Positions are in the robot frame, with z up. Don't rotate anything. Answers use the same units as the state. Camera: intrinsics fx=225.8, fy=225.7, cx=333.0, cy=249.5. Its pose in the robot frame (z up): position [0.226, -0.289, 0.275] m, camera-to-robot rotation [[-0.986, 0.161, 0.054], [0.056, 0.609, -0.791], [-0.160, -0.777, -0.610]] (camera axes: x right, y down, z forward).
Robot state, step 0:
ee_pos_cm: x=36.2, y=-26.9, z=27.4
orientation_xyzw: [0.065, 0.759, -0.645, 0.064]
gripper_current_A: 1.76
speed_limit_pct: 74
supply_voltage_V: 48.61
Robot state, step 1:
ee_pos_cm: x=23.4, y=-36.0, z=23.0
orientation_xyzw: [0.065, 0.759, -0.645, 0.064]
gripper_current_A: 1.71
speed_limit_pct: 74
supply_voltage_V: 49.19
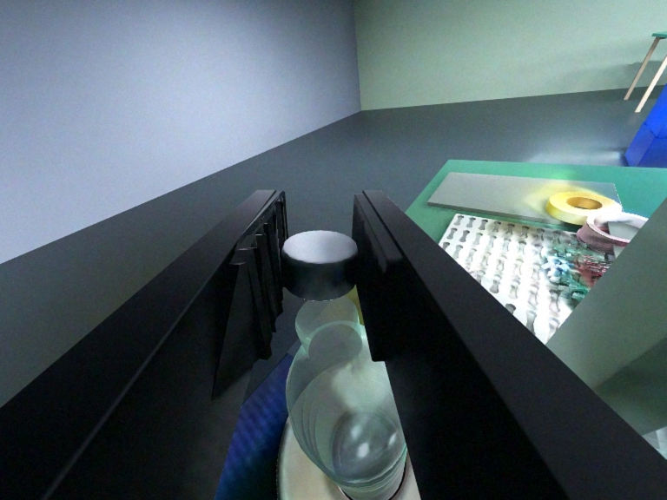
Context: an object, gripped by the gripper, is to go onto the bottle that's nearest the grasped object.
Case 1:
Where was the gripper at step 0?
x=36.2, y=-26.9, z=27.4
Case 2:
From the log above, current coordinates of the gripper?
x=23.4, y=-36.0, z=23.0
